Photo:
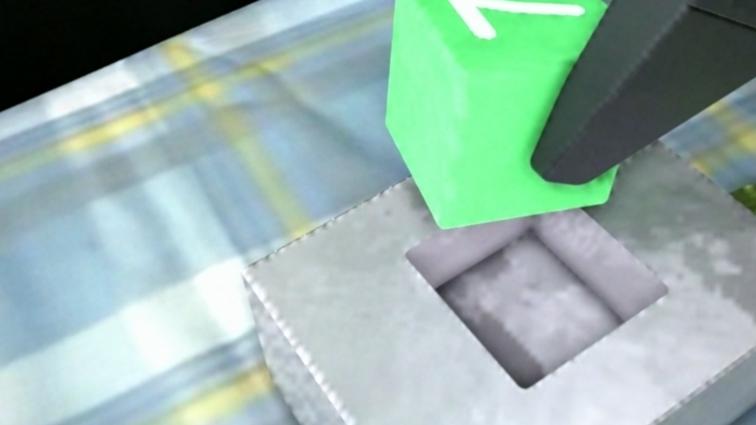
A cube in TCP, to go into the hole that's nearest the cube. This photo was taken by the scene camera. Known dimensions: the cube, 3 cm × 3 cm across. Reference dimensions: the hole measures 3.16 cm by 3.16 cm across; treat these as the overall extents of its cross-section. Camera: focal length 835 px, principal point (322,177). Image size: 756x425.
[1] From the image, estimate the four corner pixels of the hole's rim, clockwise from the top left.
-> (402,253), (540,172), (672,290), (523,391)
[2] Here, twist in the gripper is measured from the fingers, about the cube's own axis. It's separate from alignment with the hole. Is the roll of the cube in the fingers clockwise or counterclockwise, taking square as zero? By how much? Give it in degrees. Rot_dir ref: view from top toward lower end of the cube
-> 10° clockwise
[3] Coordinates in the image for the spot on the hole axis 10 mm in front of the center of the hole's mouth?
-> (539,236)
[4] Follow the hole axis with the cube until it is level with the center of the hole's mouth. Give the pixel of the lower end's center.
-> (487,192)
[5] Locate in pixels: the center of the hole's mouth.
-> (532,271)
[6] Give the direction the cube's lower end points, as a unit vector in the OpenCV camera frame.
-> [-0.02, 0.77, 0.64]
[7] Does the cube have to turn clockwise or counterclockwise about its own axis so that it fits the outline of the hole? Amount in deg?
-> 18° counterclockwise
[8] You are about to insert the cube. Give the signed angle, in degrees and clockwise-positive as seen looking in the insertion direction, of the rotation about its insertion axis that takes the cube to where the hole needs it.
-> -18°
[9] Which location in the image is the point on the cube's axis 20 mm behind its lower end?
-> (508,65)
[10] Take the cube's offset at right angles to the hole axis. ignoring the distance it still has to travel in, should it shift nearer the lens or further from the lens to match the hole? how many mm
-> nearer the lens, 15.9 mm
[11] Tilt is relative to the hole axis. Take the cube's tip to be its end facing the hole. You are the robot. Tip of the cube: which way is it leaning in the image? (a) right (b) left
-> b
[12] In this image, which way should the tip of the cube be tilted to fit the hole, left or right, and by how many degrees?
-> Right, 3 degrees
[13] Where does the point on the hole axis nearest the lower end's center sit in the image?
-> (538,243)
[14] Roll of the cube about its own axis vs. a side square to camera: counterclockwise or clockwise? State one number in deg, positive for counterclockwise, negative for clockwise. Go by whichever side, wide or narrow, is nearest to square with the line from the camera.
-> 29
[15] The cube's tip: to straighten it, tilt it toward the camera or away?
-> Away, by 11°.
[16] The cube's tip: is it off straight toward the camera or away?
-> Toward, by 11°.
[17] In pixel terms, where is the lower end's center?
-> (490,162)
